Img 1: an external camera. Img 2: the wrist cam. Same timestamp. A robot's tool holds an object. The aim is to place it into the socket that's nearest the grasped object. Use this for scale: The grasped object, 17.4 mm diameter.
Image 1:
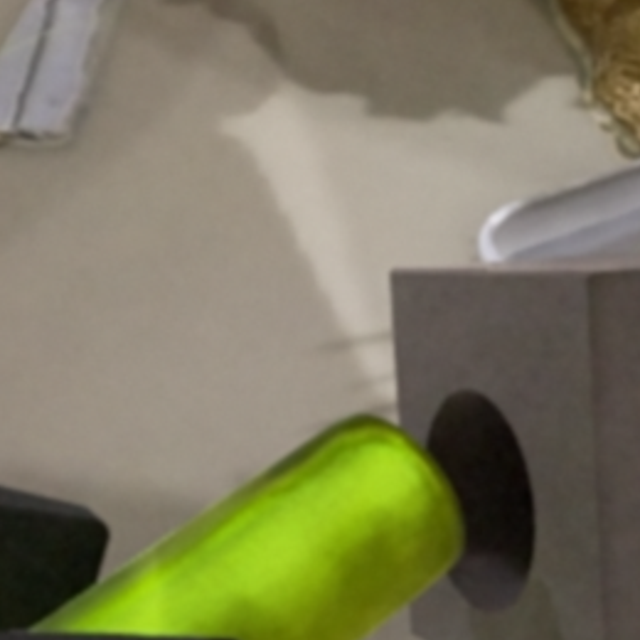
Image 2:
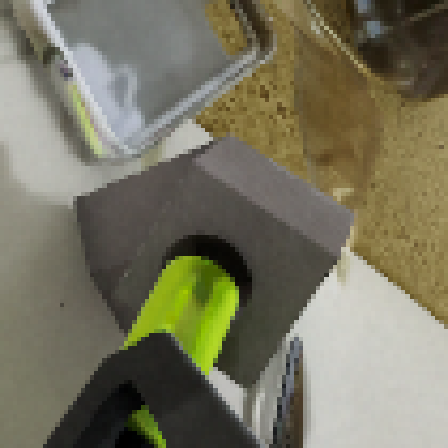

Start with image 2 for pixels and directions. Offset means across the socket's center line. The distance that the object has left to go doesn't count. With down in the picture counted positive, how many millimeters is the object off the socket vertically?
-2 mm

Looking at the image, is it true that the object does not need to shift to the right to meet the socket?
Yes

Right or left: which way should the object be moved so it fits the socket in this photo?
left

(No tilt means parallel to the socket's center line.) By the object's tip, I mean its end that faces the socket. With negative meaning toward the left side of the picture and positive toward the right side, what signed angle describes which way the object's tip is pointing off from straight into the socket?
+5°

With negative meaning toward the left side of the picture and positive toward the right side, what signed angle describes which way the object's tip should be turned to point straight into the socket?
-5°

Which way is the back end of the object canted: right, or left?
It's canted left.

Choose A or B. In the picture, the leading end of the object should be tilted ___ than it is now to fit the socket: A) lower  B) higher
A

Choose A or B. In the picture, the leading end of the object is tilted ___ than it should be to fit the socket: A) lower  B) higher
B
